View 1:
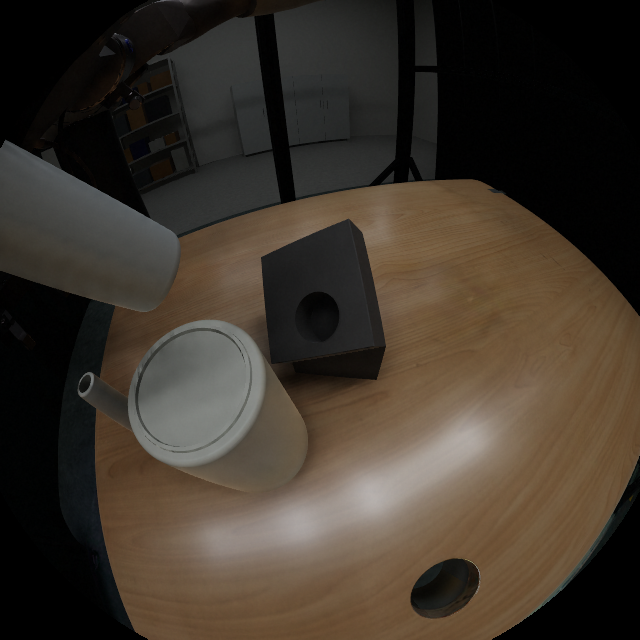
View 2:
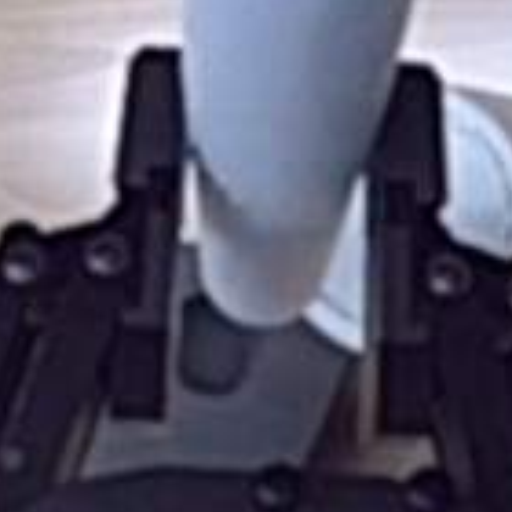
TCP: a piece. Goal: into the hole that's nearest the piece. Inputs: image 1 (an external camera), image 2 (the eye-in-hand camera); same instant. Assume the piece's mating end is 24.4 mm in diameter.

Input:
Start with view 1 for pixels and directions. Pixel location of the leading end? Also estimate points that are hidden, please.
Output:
(157, 271)
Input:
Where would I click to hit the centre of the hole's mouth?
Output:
(316, 316)
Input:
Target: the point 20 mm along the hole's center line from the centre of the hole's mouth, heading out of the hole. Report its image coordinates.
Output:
(296, 313)
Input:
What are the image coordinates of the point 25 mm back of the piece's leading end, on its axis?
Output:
(81, 240)
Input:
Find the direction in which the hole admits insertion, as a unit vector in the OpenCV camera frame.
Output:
[0.50, 0.09, 0.86]
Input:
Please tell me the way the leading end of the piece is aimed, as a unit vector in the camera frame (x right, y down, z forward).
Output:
[0.35, 0.18, 0.92]
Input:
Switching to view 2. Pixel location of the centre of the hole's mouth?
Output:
(211, 343)
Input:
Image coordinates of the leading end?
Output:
(264, 267)
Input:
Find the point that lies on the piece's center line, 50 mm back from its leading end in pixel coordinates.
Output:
(273, 185)
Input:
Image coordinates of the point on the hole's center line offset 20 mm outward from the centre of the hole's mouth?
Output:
(224, 332)
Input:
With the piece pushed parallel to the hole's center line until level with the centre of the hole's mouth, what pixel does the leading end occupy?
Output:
(190, 340)
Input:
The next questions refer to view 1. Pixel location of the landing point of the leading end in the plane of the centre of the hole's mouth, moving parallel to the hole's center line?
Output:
(324, 311)
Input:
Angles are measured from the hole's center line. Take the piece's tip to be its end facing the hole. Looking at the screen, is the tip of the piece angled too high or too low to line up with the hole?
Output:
Too low
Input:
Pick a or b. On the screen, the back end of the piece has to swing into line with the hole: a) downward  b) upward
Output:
a
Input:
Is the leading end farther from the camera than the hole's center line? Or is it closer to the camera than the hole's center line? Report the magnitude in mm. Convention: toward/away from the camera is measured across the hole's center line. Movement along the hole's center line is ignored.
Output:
closer, 4.6 mm
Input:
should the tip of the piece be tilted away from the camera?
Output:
no
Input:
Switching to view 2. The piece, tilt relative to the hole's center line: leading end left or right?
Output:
right
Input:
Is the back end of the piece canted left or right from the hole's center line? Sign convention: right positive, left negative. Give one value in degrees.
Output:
-11
